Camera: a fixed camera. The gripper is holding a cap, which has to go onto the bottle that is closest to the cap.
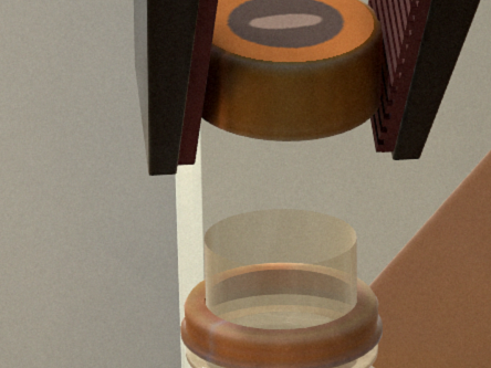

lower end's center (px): (284, 94)
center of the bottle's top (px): (281, 298)
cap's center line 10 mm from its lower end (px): (285, 41)
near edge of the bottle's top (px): (281, 337)
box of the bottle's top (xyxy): [184, 261, 377, 337]
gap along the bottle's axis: 37.7 mm
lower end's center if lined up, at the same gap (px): (279, 91)
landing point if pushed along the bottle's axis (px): (286, 302)

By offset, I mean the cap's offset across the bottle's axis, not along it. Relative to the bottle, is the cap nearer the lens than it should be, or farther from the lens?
Nearer

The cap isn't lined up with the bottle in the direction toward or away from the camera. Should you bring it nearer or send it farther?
Farther

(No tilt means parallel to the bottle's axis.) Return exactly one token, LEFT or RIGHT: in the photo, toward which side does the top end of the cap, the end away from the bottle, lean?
RIGHT

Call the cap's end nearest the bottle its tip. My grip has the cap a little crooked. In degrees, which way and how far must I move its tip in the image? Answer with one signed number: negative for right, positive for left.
-2°

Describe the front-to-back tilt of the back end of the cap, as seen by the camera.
Leaning toward the camera

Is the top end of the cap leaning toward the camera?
Yes
